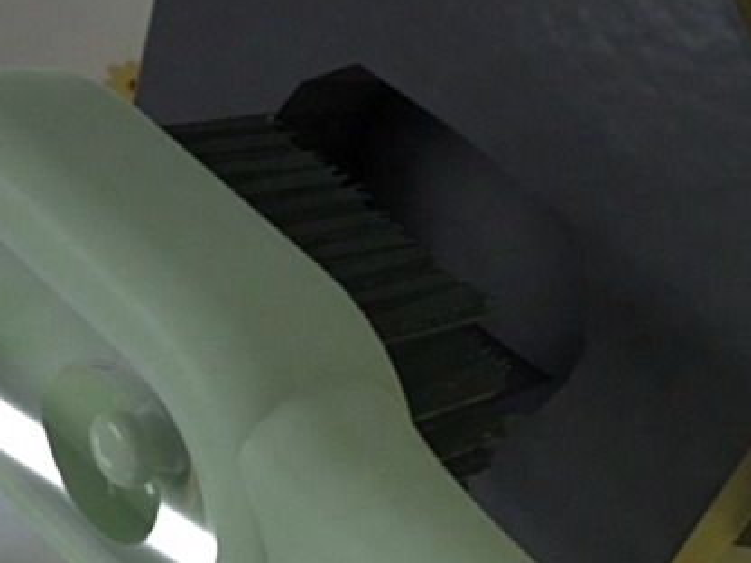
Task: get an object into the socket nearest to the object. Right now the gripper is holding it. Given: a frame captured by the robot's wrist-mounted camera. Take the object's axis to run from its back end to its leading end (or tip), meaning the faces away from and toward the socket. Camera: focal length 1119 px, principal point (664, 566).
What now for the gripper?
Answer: Swing the object's back end 6° toward the camera, pivoting on its leading end. Move the object 5.6 mm up in the image and 6.3 mm away from the camera. Then push it straight in.
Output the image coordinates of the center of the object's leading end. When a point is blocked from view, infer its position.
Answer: (351, 303)
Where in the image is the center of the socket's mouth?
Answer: (419, 243)
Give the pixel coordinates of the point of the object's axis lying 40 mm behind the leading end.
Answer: (33, 381)
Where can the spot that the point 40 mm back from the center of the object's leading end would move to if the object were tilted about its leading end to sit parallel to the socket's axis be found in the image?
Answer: (56, 376)
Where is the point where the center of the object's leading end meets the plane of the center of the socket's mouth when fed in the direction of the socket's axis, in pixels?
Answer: (464, 275)
